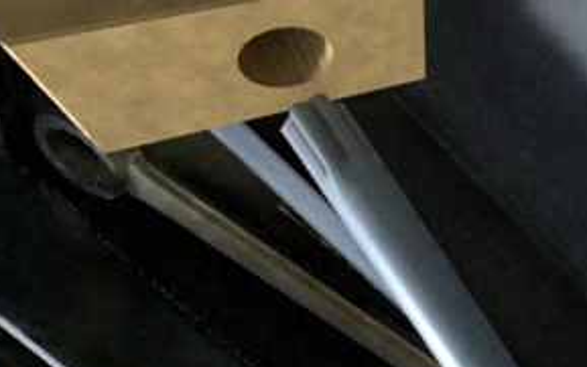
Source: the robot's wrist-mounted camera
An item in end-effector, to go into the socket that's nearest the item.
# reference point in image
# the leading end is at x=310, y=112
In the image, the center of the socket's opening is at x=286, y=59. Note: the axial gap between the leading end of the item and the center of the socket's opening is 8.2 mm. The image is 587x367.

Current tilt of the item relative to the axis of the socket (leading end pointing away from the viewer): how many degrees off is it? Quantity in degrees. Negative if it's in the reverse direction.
-1
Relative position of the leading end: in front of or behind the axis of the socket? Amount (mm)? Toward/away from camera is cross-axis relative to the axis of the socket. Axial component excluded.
in front, 1.9 mm
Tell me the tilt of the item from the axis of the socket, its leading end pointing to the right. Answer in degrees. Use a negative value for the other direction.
-9
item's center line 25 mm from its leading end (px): x=424, y=283
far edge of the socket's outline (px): x=298, y=85
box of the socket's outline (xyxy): [237, 26, 332, 87]
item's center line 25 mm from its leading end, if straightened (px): x=396, y=294
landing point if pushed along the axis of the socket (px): x=280, y=50
